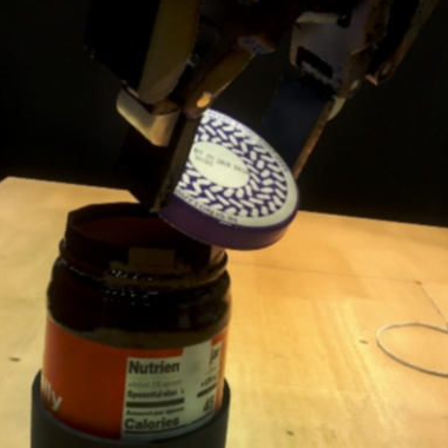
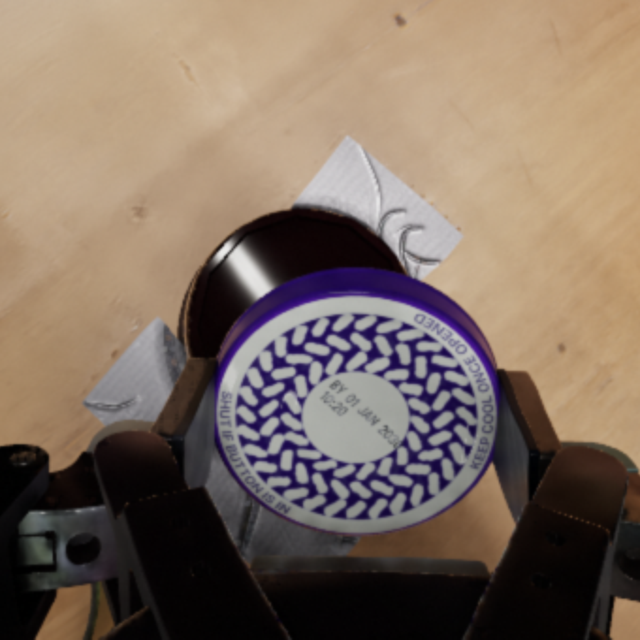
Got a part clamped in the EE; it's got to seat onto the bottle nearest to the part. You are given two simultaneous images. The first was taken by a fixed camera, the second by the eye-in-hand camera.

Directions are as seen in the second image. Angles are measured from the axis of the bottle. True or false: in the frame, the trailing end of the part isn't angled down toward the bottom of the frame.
False
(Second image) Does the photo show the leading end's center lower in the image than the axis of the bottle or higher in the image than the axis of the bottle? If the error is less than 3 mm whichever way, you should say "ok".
lower
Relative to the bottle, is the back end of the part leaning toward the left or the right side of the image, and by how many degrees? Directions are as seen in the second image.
Toward the left side, 5 degrees
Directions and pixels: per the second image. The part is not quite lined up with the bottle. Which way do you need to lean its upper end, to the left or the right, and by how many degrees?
To the right, 5°
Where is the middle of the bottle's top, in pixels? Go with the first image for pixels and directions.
[146, 223]
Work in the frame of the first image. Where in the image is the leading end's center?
[208, 180]
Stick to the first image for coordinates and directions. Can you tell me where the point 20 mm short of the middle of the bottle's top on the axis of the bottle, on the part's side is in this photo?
[151, 171]
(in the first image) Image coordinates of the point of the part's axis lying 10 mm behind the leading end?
[221, 161]
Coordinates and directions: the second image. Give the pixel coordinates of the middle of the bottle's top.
[304, 319]
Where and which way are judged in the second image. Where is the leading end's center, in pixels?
[355, 395]
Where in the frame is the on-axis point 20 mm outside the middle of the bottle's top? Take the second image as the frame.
[307, 316]
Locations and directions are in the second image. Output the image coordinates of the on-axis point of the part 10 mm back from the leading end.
[355, 422]
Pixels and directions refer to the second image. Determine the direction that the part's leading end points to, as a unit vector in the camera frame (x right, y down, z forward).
[0.04, -0.33, 0.94]
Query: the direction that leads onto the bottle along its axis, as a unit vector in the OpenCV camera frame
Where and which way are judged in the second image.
[-0.05, 0.21, 0.98]
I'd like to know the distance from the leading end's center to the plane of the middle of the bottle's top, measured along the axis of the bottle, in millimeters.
19
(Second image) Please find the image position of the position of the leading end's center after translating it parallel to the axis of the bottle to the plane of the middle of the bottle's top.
[348, 391]
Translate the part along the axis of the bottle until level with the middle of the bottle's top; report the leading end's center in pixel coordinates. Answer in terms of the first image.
[203, 231]
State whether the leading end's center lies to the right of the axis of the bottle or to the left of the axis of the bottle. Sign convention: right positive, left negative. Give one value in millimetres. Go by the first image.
21
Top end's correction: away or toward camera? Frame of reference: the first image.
away
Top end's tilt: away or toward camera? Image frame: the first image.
toward
